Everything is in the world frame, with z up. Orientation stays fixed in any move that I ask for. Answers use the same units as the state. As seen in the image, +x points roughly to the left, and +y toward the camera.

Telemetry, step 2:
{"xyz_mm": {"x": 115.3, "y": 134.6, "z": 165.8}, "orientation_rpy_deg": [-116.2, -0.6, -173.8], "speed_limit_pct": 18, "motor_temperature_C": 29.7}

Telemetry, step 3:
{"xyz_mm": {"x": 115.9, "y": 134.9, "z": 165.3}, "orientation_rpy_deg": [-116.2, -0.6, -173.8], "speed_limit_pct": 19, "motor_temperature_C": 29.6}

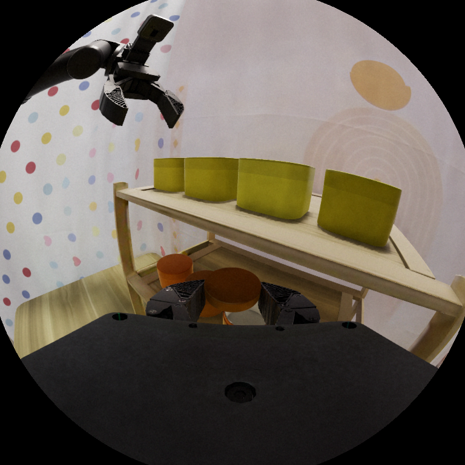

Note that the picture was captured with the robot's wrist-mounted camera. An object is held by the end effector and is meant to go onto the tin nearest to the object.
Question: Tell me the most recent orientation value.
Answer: [-116.2, -0.6, -173.8]

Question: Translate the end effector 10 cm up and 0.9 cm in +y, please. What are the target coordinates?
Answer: {"x": 115.9, "y": 143.9, "z": 265.3}
